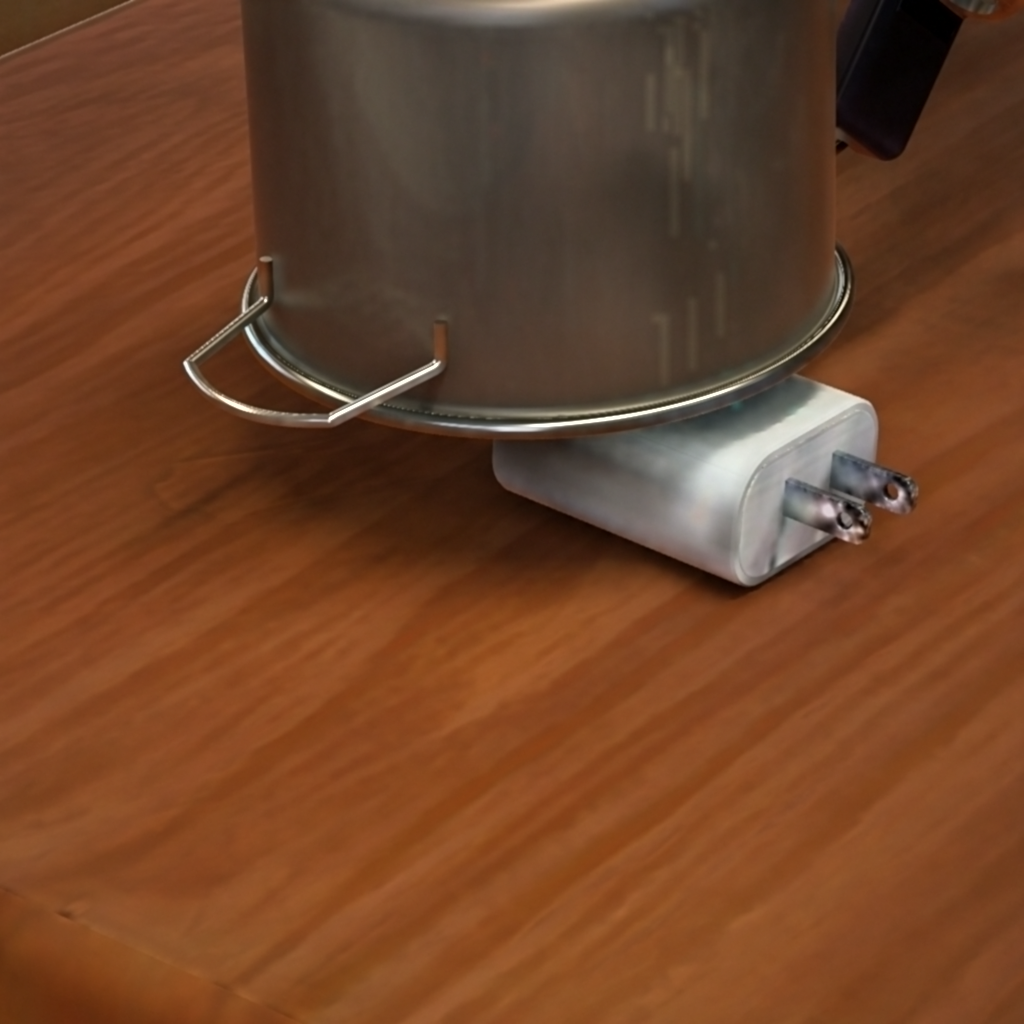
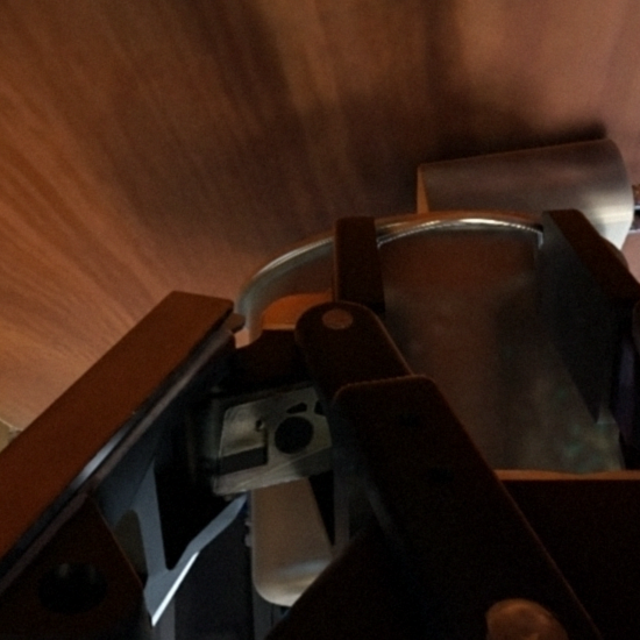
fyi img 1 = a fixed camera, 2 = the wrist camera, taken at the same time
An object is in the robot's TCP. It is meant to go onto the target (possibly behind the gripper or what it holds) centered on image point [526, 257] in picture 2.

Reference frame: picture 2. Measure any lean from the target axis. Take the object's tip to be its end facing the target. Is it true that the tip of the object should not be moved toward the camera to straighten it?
Yes
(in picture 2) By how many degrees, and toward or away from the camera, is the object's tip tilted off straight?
3 degrees, toward the camera.
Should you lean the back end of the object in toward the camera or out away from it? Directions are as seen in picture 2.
toward
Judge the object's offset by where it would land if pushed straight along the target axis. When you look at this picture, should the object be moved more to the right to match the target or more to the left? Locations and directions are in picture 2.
right
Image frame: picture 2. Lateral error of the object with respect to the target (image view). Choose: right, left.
Left
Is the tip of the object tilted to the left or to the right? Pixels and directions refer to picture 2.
The tip is tilted to the right.
